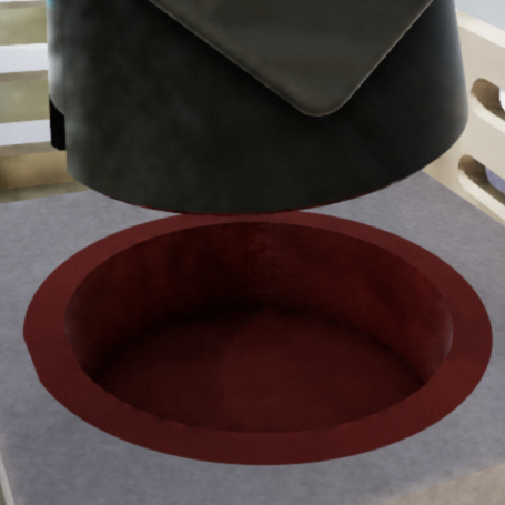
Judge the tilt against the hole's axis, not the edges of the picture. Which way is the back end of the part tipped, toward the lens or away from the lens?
Toward the lens
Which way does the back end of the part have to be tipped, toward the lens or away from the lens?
Away from the lens
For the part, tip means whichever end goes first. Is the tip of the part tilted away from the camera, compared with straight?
Yes
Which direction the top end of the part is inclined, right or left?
It is inclined to the left.
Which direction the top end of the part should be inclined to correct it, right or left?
It should be inclined to the right.
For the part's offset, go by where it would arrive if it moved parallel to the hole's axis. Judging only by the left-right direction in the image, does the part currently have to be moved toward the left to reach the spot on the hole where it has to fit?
No
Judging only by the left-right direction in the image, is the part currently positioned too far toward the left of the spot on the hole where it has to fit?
Yes
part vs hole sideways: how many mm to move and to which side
0.7 mm, right
